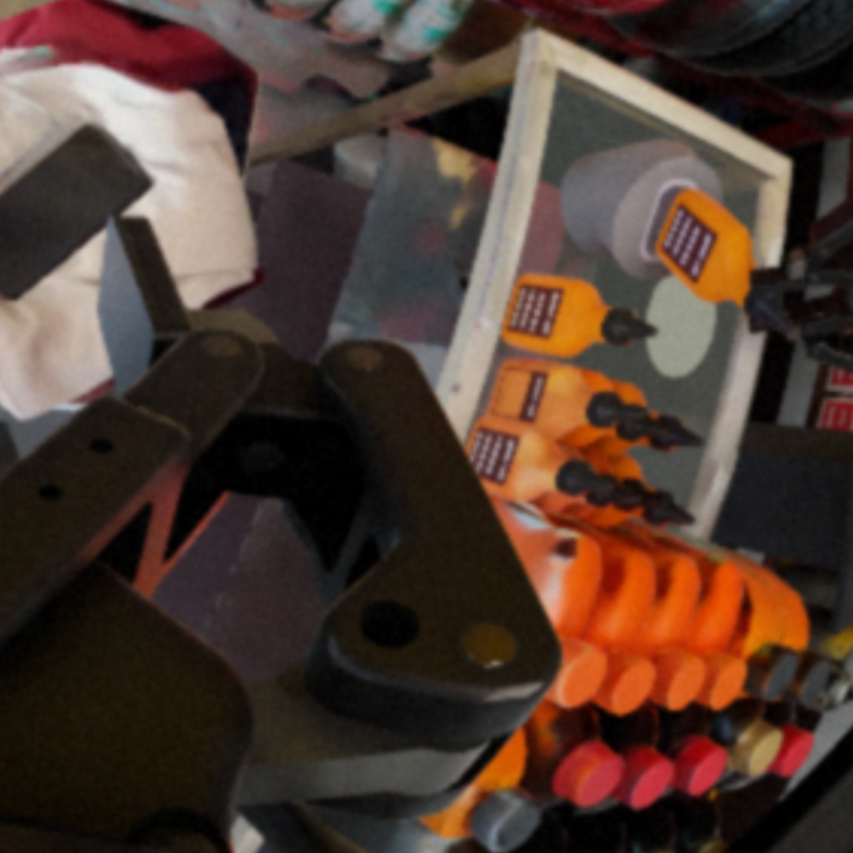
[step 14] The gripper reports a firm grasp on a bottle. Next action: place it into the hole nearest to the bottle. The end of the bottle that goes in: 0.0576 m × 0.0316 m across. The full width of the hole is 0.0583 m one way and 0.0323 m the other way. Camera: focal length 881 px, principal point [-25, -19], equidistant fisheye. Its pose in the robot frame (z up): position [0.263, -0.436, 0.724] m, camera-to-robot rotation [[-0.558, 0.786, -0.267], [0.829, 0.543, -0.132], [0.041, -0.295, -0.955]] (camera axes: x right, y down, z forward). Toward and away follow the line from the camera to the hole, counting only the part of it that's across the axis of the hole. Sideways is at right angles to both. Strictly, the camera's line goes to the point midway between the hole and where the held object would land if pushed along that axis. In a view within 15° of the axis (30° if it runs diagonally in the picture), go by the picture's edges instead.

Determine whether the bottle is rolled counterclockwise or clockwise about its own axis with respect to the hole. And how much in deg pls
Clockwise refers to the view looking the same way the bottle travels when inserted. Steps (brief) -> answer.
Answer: Across its leading end, its midline runs from [664, 254] to [692, 189]
Matched to the hole, that would run from [668, 254] to [689, 189]
So it's rolled about 7° clockwise
=> 7 deg clockwise
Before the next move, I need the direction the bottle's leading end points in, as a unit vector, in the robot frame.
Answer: [-0.52, -0.06, -0.85]
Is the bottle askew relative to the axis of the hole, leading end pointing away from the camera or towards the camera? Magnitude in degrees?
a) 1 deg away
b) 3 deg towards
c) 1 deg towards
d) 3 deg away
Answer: b
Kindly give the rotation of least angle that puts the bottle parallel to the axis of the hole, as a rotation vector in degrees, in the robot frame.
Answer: [3, 3, -2]
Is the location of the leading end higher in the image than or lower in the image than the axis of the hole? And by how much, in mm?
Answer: Unclear from this view: somewhere between 9.0 mm higher and 1.0 mm lower. A closer look or another angle would help.
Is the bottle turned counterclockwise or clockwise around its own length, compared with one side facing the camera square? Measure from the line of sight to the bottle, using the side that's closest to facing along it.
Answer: counterclockwise
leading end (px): [678, 222]
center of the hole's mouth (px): [669, 221]
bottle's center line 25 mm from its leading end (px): [694, 237]
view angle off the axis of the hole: 39 deg
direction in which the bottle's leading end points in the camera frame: [0.20, -0.19, 0.96]
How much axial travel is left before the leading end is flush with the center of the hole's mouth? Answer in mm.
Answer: Can't tell exactly at this size: about 0 to 30 mm. A closer look would settle it.
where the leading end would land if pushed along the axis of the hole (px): [676, 219]
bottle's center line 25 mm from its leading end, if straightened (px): [692, 237]
